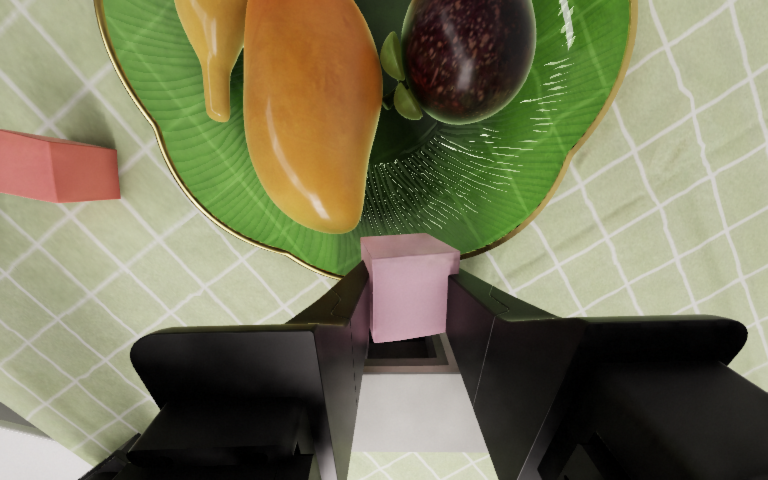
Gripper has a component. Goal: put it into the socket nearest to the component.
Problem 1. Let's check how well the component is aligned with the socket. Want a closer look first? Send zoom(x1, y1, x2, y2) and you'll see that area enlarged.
zoom(280, 180, 580, 480)
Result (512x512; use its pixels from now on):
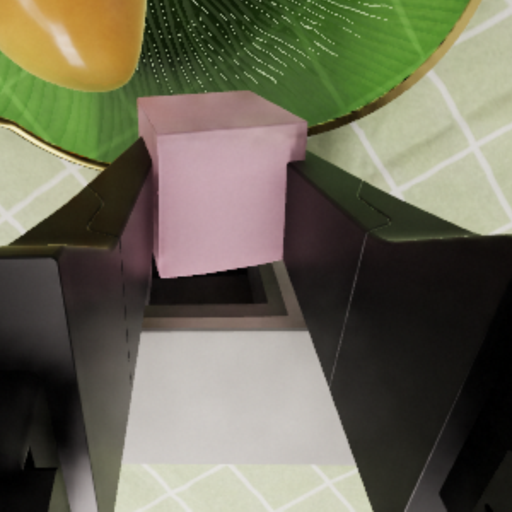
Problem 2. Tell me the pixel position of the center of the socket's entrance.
[200, 261]
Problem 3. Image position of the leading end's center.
[210, 229]
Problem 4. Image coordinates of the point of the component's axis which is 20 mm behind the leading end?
[210, 159]
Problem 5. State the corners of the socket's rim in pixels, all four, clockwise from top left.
[150, 230], [248, 229], [268, 304], [137, 305]
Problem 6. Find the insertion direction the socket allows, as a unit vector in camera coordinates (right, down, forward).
[0.03, 0.97, 0.24]
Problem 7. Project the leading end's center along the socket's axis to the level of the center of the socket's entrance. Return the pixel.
[211, 288]
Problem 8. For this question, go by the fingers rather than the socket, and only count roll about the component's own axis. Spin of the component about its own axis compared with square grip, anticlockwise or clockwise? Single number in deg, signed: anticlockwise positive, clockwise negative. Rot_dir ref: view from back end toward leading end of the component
9
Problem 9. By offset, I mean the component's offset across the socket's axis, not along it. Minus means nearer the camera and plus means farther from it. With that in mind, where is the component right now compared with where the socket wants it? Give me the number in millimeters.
-12 mm
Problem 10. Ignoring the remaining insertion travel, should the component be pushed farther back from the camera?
Yes.
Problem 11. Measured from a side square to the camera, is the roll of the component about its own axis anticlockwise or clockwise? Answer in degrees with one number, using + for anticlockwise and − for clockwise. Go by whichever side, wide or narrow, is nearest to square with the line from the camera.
16
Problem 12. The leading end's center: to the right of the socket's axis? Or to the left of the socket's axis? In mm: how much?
Right, 3 mm
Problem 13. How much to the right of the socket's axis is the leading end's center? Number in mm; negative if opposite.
3
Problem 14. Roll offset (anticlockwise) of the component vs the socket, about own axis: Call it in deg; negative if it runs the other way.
13
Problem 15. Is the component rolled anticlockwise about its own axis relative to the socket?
Yes
